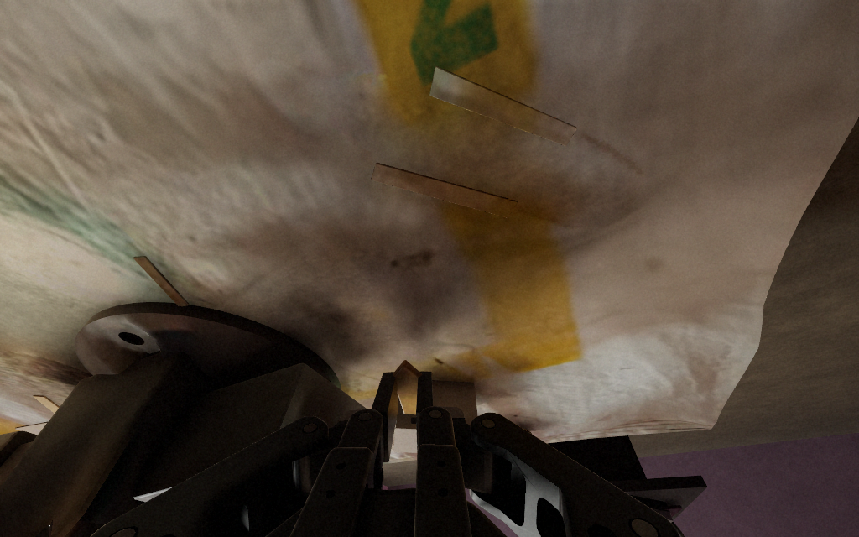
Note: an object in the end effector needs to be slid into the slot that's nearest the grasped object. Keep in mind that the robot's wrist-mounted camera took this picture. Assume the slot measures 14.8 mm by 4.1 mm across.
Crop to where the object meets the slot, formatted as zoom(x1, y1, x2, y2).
zoom(370, 340, 470, 440)
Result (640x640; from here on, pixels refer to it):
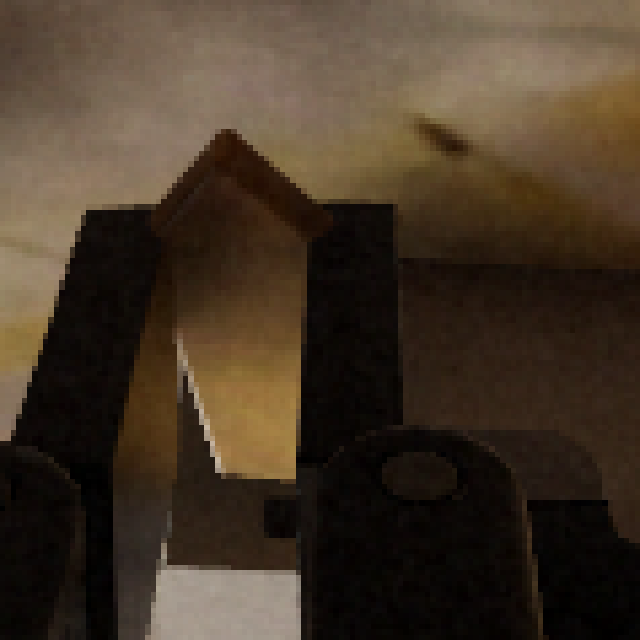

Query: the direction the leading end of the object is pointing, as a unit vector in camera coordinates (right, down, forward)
[0.02, 0.65, 0.76]

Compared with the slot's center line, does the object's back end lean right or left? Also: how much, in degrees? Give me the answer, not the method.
Left, 6°

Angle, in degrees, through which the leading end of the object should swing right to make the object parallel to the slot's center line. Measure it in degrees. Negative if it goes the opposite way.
-6

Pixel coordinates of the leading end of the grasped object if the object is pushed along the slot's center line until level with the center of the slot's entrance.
[276, 520]

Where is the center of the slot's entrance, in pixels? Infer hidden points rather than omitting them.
[332, 520]

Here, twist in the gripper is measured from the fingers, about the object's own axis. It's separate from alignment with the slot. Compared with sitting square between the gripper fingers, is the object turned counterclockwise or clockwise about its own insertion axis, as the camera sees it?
Clockwise

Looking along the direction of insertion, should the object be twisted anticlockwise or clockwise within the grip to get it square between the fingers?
anticlockwise

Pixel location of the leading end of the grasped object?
[285, 465]

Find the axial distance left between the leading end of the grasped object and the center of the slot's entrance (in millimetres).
13.4 mm

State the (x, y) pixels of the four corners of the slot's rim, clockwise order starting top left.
[262, 496], [403, 502], [403, 544], [260, 537]

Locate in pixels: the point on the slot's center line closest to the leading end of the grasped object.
[344, 465]

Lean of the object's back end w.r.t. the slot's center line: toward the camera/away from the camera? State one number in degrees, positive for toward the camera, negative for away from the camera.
+8

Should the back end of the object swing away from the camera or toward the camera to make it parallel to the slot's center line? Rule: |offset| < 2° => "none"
Away

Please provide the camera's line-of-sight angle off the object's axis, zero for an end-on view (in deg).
16°

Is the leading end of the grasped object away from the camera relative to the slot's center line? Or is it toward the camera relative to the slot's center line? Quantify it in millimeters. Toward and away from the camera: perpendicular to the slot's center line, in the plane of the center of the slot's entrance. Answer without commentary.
Toward, 1.2 mm
